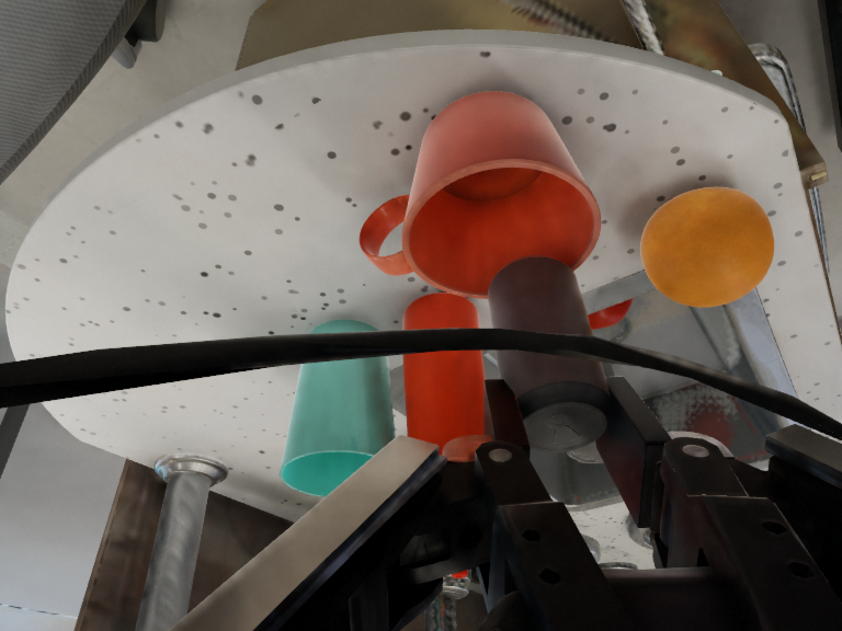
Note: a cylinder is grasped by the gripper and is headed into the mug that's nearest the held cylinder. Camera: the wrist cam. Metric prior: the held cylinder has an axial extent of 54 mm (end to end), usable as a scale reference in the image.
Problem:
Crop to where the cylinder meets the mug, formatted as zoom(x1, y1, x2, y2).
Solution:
zoom(240, 30, 740, 530)
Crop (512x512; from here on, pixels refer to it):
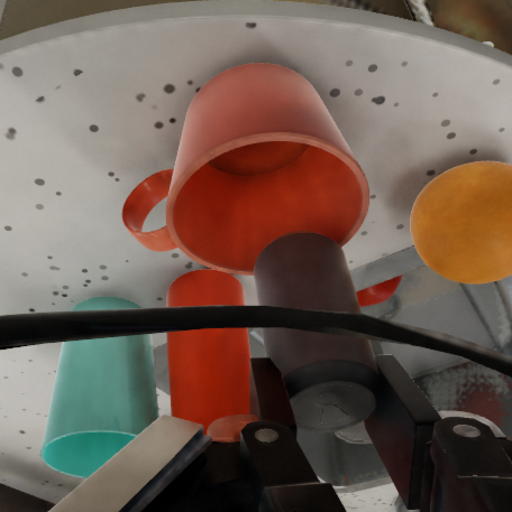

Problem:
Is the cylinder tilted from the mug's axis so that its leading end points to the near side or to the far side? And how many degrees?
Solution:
far side, 7°

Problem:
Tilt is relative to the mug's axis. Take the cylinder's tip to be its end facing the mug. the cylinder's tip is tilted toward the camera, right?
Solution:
no

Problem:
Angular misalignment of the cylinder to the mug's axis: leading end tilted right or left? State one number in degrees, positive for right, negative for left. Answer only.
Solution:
-1

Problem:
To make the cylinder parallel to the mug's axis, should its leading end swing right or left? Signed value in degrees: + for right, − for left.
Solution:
1

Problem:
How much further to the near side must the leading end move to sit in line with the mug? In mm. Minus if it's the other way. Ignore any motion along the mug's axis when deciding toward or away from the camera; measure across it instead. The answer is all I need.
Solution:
18.4

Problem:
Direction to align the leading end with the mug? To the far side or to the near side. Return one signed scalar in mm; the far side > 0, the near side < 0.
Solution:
-18.4

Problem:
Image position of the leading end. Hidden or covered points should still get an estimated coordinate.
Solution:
[297, 259]

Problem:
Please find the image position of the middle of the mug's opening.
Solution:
[266, 214]

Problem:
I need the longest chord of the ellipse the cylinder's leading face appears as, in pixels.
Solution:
82 px

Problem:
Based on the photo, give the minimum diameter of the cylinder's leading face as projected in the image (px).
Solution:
58 px

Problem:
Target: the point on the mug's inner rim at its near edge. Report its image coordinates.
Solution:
[253, 142]

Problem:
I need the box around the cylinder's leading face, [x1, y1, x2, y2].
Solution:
[257, 227, 338, 287]

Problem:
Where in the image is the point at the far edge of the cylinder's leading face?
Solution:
[301, 286]

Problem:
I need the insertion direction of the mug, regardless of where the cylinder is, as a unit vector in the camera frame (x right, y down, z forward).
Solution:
[-0.03, -0.80, 0.60]

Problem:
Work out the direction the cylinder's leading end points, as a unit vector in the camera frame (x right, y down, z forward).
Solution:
[-0.02, -0.71, 0.70]

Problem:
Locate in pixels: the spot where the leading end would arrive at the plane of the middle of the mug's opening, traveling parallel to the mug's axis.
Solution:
[295, 250]
